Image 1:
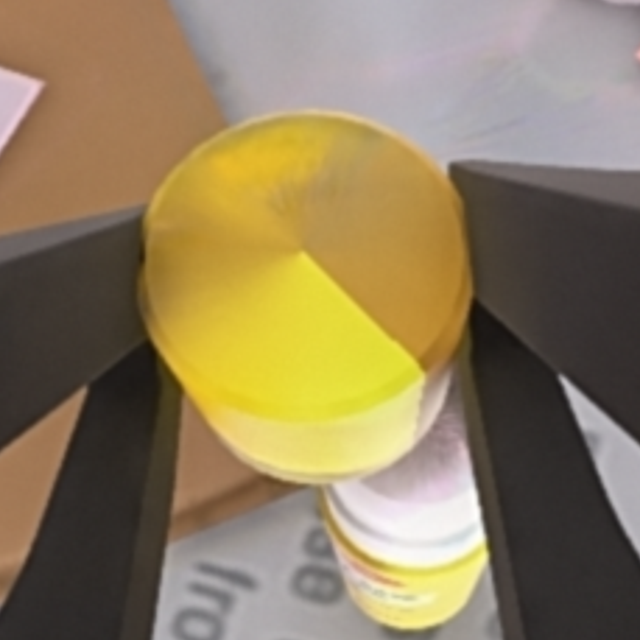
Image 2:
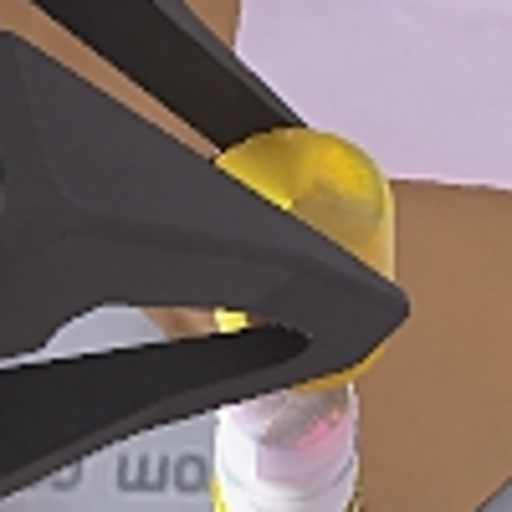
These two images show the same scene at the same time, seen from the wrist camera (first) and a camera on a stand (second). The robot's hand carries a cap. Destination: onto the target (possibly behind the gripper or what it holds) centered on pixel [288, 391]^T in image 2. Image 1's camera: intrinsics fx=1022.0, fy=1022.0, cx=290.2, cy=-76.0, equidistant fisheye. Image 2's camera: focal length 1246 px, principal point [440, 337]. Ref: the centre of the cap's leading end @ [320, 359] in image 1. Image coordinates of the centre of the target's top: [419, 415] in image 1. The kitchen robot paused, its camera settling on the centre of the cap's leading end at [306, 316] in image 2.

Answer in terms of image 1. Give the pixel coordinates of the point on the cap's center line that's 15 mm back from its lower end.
[312, 311]
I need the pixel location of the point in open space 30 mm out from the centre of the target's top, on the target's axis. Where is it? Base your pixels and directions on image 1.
[424, 295]
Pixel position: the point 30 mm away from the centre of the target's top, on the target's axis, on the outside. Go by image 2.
[290, 272]
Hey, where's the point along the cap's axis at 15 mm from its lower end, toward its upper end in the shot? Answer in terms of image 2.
[299, 261]
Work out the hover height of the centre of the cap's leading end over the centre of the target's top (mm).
4
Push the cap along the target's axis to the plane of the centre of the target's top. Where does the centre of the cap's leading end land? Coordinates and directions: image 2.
[305, 330]
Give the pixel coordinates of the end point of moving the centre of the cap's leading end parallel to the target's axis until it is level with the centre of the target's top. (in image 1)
[323, 372]
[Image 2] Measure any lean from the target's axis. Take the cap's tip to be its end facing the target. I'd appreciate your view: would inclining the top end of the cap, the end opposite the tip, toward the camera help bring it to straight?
No
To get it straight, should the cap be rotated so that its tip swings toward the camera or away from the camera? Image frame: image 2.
Toward the camera
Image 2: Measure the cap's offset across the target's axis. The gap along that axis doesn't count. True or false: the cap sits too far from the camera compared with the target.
True
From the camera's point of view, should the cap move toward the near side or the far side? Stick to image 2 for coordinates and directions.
Toward the near side.
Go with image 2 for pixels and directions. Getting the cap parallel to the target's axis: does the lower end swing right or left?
Left
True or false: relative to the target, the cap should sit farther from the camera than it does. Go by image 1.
False
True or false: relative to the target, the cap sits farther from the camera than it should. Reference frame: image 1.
True
